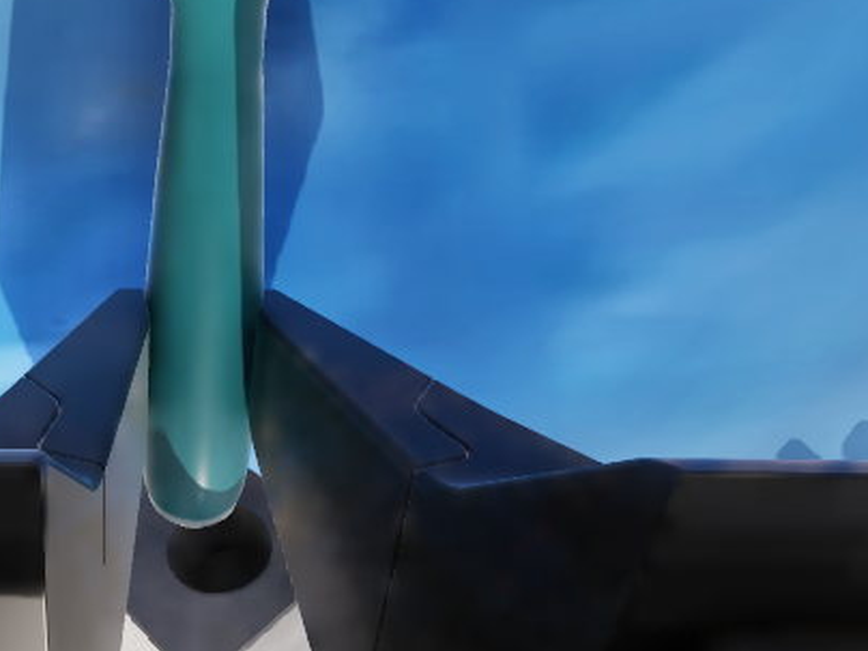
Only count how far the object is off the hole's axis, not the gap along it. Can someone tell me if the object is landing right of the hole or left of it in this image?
It's landing left of it.
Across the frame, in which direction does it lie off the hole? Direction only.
left
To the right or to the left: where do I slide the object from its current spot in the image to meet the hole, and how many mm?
To the right, 1.7 mm
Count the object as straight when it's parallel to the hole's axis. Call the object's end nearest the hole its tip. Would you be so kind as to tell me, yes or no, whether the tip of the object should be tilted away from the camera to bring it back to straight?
No
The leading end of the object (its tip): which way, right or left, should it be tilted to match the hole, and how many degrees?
Right, 13.9°
